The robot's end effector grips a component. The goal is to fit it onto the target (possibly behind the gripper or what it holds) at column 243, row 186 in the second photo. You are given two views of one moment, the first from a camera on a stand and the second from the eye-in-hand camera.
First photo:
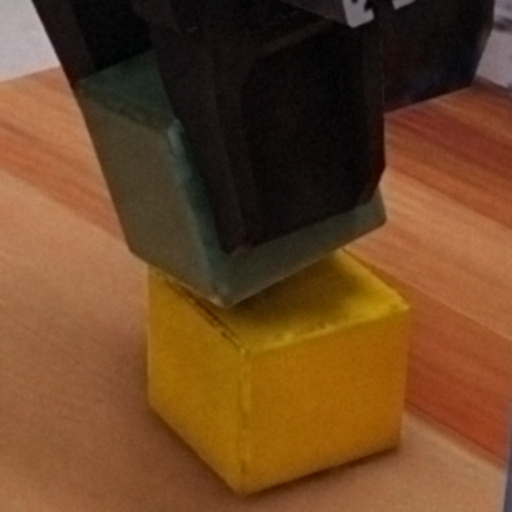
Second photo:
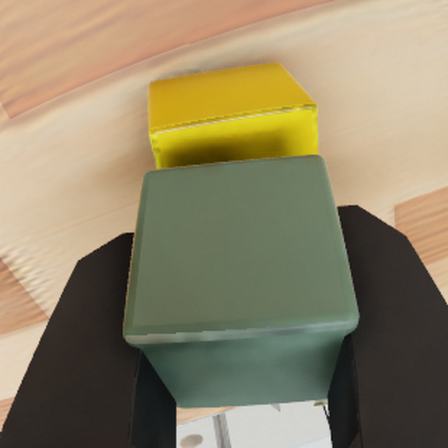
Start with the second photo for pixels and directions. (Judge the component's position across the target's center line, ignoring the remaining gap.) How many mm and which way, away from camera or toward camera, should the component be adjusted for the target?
2.3 mm toward the camera.
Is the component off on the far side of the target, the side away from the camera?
Yes
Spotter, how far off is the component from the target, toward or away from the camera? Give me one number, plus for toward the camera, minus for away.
-2.3 mm
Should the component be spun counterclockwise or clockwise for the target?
Clockwise
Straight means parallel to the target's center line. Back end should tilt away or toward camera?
toward
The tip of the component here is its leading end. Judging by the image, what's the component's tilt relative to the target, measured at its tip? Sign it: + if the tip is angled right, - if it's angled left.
11.1°
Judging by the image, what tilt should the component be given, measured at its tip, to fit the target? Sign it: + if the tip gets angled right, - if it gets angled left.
-11.1°
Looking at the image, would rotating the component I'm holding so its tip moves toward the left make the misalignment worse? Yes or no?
No
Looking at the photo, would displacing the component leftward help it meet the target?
No
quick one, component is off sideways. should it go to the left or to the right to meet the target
to the right
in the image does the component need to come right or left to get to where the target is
right
